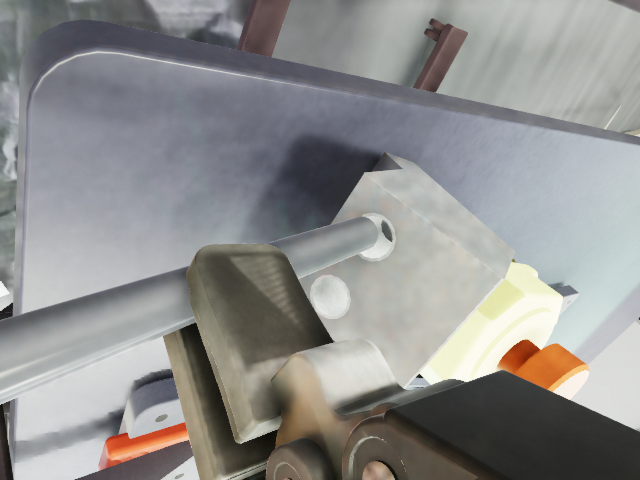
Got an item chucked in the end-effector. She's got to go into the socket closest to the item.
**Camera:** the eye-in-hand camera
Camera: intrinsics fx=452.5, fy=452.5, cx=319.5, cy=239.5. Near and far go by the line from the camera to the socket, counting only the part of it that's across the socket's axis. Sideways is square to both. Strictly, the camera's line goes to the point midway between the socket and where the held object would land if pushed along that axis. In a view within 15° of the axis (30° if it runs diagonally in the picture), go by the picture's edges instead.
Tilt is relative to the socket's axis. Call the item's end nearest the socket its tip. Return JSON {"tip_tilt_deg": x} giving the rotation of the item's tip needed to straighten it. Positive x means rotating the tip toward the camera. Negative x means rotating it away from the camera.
{"tip_tilt_deg": -7.7}
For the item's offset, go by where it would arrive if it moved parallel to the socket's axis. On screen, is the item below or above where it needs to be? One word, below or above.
above
